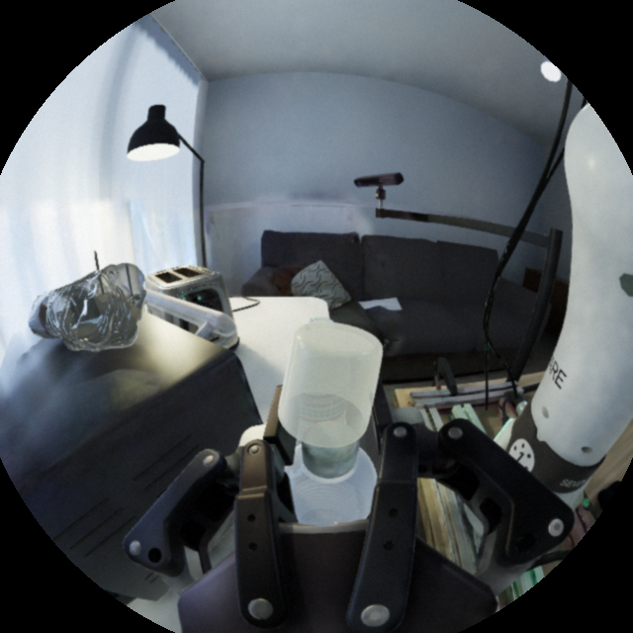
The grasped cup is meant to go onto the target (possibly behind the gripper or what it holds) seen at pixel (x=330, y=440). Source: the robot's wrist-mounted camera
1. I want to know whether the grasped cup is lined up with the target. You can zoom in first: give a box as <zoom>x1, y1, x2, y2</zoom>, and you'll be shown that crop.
<zoom>250, 290, 450, 490</zoom>
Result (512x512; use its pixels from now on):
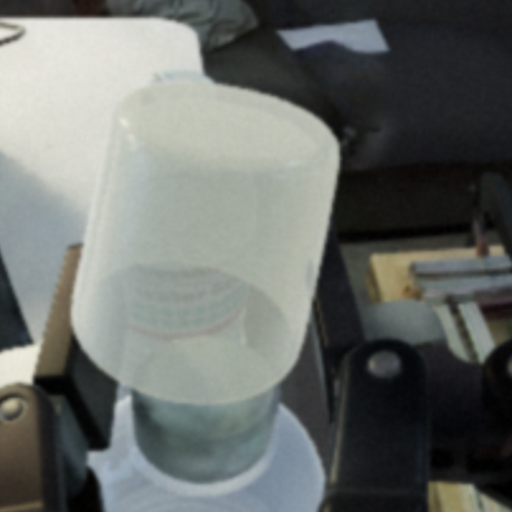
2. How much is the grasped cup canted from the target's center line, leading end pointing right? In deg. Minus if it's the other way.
-8
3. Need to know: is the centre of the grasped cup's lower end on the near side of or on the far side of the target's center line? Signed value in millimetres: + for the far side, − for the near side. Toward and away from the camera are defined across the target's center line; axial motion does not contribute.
+4
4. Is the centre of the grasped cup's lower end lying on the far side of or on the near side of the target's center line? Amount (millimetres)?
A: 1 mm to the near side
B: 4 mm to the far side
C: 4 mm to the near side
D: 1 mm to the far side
B
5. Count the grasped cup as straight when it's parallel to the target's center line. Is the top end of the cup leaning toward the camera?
No
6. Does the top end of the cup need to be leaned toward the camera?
Yes
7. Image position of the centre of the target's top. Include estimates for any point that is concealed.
(206, 385)
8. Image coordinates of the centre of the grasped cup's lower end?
(187, 322)
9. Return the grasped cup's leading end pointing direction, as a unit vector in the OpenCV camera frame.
[-0.15, 0.95, 0.27]
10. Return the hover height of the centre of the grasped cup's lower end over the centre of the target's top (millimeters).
13 mm
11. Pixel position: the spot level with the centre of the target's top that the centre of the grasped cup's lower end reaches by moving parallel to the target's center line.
(185, 368)
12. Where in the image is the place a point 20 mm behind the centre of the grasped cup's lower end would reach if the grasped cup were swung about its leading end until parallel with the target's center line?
(190, 234)
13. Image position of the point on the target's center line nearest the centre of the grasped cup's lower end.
(209, 340)
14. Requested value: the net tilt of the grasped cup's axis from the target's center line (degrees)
11 degrees
